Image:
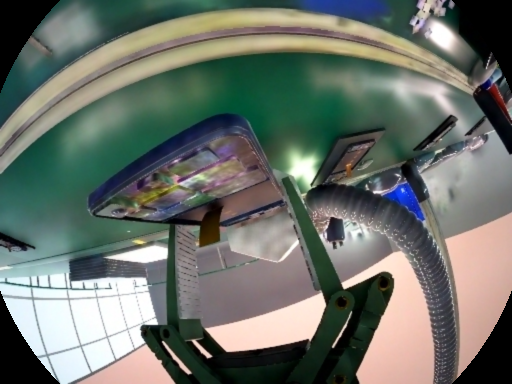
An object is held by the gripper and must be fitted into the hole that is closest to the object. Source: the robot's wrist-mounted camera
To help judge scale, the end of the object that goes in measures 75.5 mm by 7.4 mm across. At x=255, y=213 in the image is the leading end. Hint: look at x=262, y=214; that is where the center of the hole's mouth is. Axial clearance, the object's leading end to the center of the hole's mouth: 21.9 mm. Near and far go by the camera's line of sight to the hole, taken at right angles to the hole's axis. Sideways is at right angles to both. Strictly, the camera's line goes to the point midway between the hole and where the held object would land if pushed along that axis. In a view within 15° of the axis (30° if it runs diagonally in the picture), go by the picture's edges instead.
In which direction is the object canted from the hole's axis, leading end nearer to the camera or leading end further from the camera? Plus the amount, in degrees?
8° further
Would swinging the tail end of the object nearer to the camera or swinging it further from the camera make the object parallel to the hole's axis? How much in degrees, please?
8° further
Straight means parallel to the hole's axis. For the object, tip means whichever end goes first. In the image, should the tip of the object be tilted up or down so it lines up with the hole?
down
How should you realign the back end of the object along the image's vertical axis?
Tilt it up
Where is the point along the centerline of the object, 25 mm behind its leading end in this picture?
x=249, y=212
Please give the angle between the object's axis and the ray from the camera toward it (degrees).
14
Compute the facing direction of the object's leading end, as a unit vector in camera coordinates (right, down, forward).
[0.22, 0.18, 0.96]
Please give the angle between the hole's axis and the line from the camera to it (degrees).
19
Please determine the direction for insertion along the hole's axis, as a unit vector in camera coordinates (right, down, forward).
[0.32, 0.26, 0.91]
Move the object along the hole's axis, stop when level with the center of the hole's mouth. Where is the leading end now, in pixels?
x=261, y=216
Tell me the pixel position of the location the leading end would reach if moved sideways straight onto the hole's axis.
x=256, y=211
